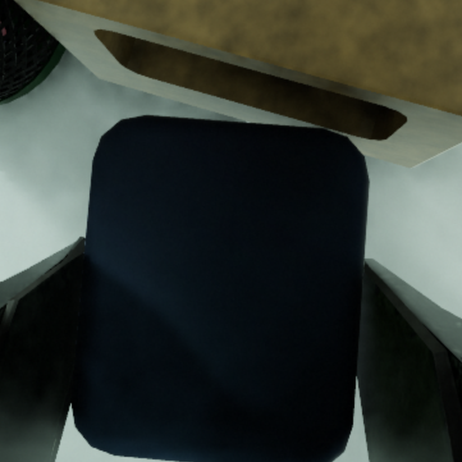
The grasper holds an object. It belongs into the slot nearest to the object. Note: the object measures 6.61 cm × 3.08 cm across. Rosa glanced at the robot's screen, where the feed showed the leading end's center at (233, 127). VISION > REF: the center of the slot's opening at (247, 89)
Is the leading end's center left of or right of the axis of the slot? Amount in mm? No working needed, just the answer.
0.5 mm left
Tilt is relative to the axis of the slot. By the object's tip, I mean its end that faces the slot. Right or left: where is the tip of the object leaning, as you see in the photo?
left
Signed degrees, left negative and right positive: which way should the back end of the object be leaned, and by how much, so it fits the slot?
-12.7°
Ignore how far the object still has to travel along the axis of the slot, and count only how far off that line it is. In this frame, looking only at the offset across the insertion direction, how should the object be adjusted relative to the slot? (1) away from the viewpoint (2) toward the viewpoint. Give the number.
2
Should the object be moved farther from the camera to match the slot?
No
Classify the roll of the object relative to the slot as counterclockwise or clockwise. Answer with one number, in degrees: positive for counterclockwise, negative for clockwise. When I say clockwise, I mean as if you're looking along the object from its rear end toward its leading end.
-4.6
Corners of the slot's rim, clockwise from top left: (85, 23), (415, 114), (381, 143), (126, 71)
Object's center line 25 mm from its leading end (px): (225, 225)
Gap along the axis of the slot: 6.9 mm
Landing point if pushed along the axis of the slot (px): (241, 102)
